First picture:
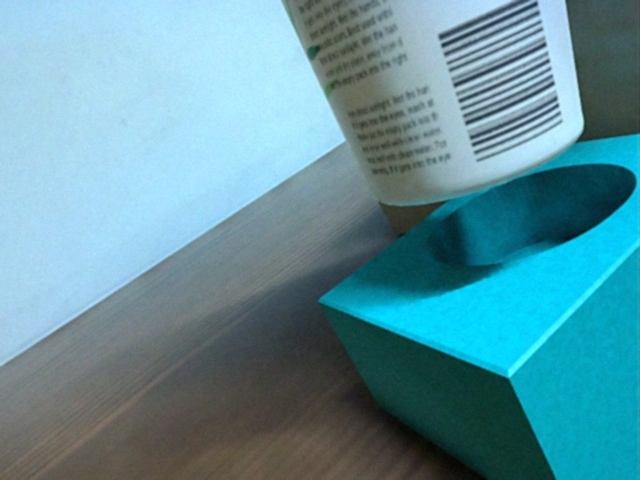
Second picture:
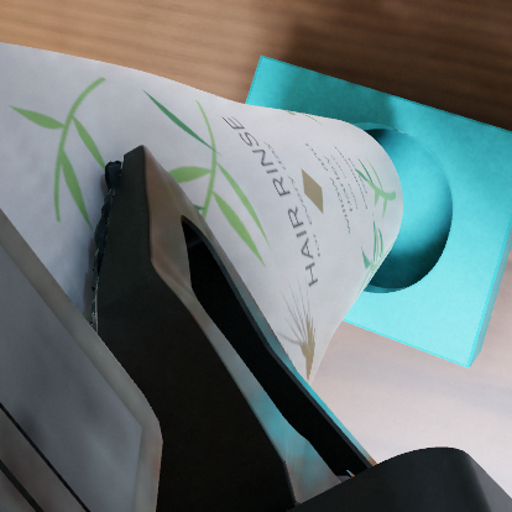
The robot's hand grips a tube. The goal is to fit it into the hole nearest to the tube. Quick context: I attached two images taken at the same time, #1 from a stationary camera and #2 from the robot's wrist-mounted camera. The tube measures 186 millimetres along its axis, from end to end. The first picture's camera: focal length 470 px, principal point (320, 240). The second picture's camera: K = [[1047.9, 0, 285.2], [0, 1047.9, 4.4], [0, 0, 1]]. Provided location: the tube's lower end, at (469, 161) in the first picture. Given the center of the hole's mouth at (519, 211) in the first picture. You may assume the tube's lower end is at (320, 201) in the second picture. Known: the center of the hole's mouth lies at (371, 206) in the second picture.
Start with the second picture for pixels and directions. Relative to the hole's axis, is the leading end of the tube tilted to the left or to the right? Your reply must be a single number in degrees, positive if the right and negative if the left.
-3
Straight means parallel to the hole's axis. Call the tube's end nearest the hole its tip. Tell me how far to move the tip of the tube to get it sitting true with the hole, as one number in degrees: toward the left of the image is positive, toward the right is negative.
-3°
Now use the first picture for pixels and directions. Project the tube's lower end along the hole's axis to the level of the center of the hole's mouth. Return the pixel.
(500, 234)
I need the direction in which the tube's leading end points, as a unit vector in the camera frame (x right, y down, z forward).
[0.39, 0.87, 0.31]
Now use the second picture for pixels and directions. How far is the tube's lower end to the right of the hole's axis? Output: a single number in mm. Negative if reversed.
-11.3
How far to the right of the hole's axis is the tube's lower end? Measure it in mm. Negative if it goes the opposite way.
-11.3
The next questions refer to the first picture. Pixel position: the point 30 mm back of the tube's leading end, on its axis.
(429, 34)
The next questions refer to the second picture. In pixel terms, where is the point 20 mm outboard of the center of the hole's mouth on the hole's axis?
(359, 205)
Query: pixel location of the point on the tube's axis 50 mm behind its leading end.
(283, 214)
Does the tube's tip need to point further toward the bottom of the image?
Yes
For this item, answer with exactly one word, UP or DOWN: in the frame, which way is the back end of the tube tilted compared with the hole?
DOWN
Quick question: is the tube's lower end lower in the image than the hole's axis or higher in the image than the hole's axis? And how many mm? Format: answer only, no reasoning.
higher, 1.2 mm
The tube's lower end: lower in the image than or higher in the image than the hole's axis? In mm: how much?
higher, 1.2 mm
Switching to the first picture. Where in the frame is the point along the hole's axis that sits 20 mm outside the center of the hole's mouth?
(492, 143)
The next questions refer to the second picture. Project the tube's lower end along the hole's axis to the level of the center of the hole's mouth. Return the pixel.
(335, 202)
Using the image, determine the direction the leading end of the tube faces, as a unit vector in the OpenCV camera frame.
[0.22, 0.12, 0.97]
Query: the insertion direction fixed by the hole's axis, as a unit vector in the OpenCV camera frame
[0.26, 0.19, 0.95]
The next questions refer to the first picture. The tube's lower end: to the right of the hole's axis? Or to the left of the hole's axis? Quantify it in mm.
left, 6.4 mm
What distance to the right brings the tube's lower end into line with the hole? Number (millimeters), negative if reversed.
6.4
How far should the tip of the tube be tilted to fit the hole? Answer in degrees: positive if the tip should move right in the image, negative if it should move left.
+5°
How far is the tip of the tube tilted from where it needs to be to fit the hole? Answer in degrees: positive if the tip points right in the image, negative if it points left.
-5°
